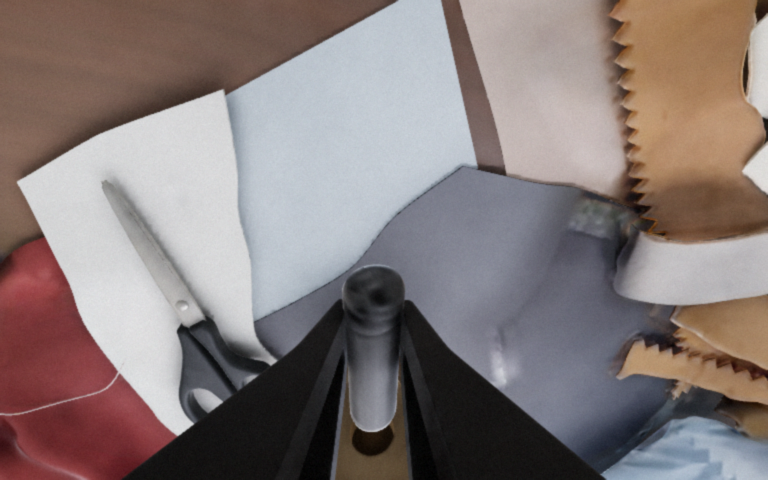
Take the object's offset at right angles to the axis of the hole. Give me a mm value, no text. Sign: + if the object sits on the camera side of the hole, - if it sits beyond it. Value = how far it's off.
3.8
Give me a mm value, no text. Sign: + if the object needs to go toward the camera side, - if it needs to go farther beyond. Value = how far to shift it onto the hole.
-3.8
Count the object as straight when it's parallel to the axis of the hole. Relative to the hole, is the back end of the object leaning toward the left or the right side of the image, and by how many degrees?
Toward the right side, 3 degrees
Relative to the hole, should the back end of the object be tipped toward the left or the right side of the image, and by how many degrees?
Toward the left side, 3 degrees
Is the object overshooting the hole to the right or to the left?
right
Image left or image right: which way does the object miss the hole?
Image right
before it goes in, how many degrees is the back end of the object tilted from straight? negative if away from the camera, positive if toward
-16°
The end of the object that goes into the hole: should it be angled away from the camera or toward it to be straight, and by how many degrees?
Away from the camera, 16°
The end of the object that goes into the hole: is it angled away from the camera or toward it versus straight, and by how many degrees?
Toward the camera, 16°
